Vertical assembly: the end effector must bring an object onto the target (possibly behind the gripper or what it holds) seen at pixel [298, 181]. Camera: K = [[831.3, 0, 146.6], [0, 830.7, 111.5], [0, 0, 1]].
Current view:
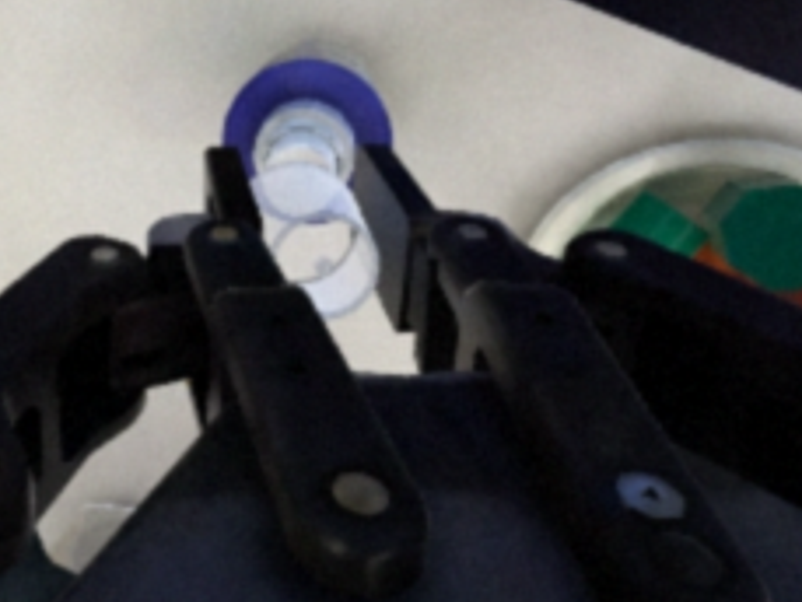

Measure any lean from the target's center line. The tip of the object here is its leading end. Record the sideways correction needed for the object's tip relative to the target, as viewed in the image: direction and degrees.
Right, 11°

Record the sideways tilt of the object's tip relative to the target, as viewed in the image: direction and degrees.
Left, 11°

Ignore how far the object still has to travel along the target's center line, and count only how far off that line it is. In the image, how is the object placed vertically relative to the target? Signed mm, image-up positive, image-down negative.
-3 mm
